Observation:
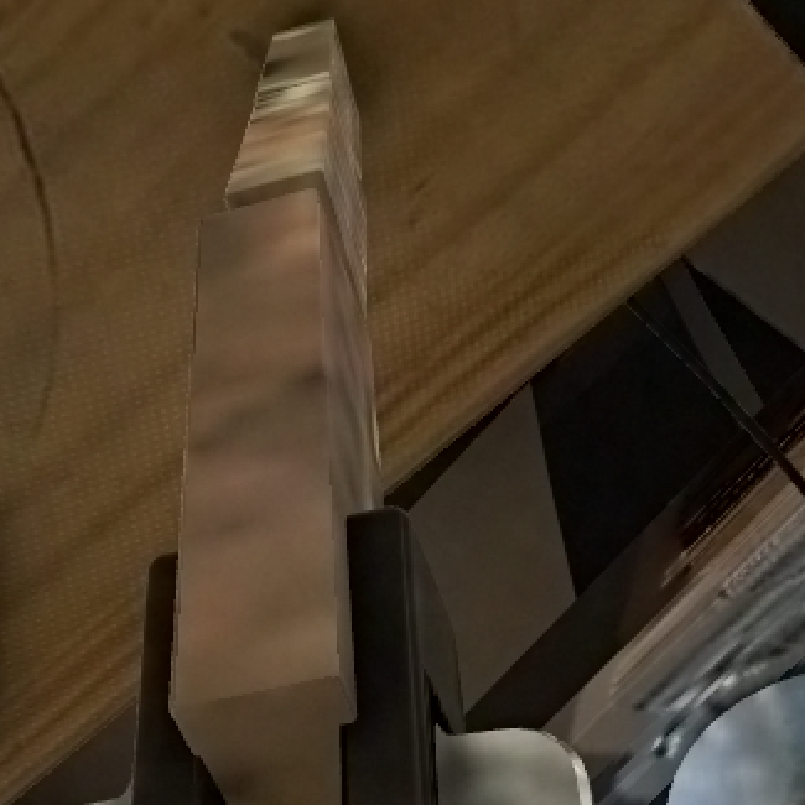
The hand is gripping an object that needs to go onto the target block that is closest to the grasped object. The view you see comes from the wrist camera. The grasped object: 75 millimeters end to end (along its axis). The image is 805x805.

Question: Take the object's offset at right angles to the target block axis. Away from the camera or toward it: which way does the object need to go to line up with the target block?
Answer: away

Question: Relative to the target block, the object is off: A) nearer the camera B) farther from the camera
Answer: A

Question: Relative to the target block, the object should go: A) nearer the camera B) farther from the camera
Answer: B

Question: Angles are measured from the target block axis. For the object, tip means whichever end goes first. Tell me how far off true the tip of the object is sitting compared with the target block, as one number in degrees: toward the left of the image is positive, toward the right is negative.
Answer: 6°

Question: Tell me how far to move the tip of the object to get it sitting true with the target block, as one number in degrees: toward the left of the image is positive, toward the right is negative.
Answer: -6°

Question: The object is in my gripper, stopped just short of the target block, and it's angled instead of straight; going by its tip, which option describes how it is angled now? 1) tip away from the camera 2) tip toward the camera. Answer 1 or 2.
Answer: 2

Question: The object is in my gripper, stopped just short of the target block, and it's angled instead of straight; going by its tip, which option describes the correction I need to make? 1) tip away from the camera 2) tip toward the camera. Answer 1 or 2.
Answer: 1
